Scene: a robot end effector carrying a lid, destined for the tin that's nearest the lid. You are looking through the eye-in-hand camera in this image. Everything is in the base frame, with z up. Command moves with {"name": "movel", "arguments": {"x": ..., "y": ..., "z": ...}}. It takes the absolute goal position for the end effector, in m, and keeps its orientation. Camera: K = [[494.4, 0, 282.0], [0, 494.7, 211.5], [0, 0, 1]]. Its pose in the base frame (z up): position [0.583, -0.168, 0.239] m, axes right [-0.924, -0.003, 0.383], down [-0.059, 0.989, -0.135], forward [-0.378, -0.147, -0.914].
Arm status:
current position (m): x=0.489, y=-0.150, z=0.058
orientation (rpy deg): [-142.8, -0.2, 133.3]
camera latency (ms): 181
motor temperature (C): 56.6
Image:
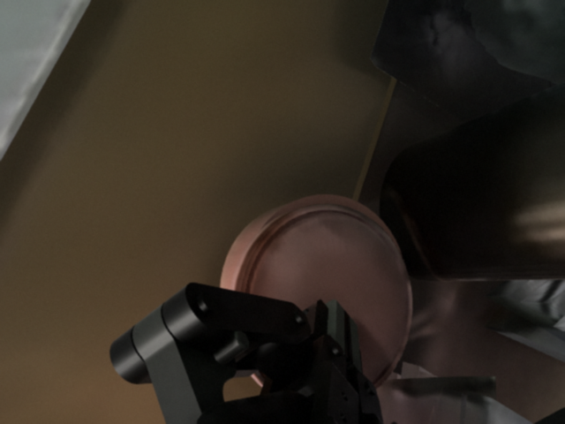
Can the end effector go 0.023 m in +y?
{"name": "movel", "arguments": {"x": 0.489, "y": -0.127, "z": 0.058}}
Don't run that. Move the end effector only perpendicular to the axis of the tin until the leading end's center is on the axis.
{"name": "movel", "arguments": {"x": 0.482, "y": -0.157, "z": 0.058}}
